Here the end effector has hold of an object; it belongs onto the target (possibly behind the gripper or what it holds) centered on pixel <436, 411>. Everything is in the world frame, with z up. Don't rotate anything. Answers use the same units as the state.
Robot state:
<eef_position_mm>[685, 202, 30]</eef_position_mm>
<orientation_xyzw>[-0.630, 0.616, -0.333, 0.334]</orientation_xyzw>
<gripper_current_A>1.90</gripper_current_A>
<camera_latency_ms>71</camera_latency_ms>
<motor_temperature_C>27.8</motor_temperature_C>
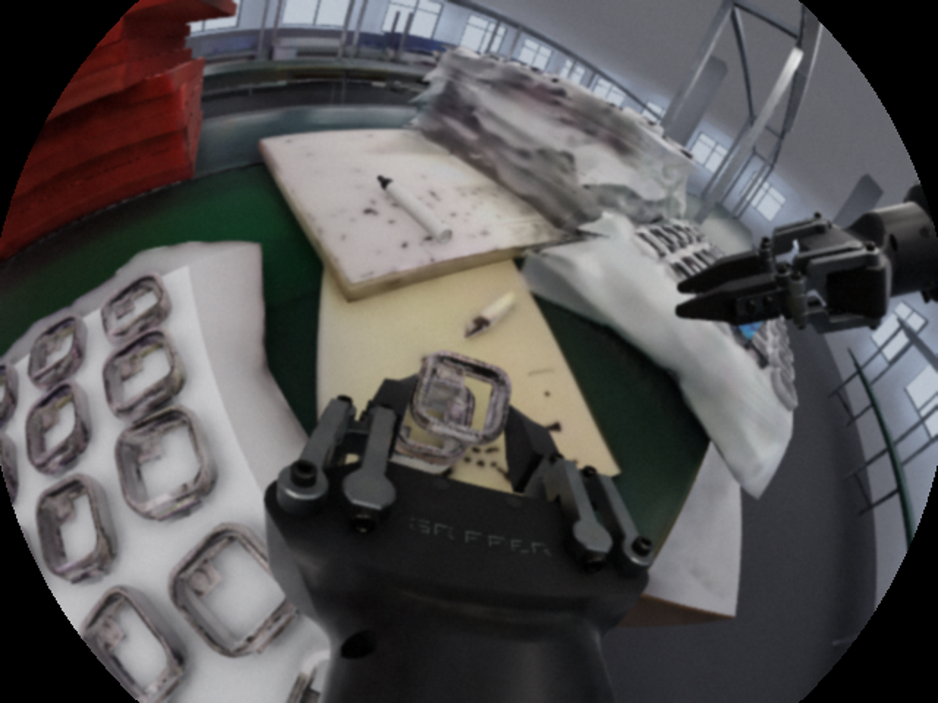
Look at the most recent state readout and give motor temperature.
27.8 C

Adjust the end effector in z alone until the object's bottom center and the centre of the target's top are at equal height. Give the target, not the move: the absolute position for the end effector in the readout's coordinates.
[685, 202, 21]

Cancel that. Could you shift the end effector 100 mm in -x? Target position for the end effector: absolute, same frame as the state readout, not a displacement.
[585, 202, 30]
